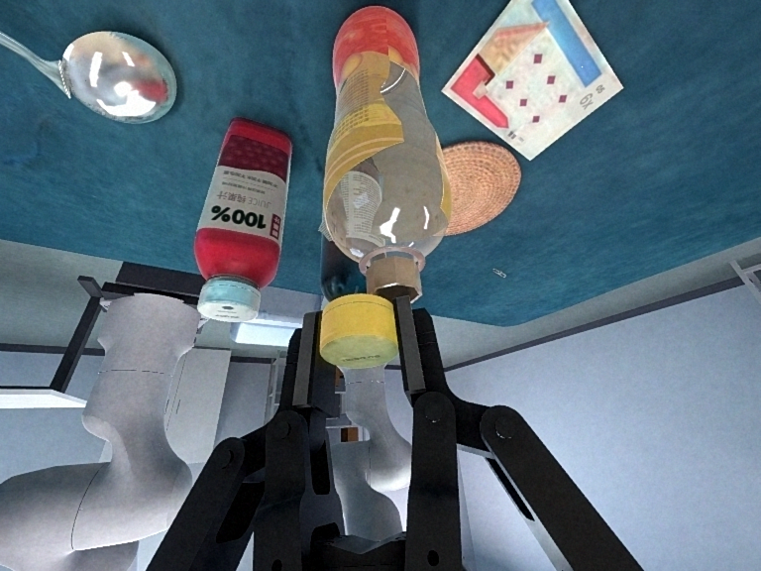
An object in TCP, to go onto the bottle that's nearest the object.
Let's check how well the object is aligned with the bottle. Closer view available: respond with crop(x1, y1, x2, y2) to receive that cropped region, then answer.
crop(240, 210, 480, 450)
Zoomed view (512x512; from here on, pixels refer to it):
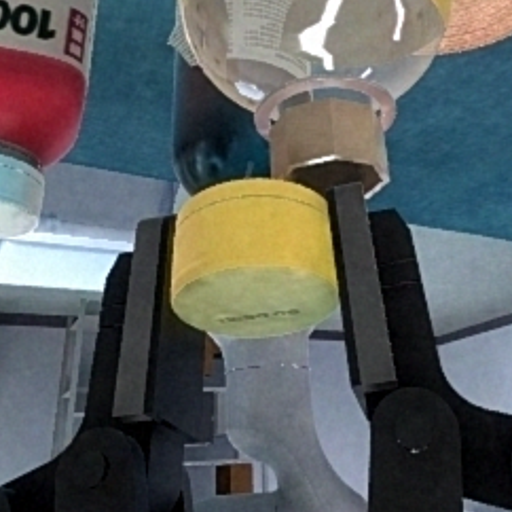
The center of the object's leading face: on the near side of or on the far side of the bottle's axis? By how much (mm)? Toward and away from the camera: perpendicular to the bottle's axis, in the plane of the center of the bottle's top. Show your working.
Leading end at (256, 223), bottle at (330, 183)
Gap along the axis ≈ 10.9 mm
Pushed straight on, it lands at (255, 173)
Its miss has a component of 14.3 px to the near side
Scale that way ≈ 2.1 px/mm
Offset = 14.3 / 2.1 = 6.8 mm
=> 6.8 mm to the near side
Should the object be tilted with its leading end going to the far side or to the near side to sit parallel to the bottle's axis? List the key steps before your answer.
If it were straight, the object would be seen about 68° from end-on
It's seen about 58° from end-on
Its back end leans 68 - 58 = 10° to the near side, so its leading end points to the far side
=> Near side
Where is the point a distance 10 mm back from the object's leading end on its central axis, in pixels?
(257, 270)
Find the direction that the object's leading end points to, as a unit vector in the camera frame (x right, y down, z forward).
[-0.06, -0.79, 0.61]
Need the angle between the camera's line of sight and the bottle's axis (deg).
65
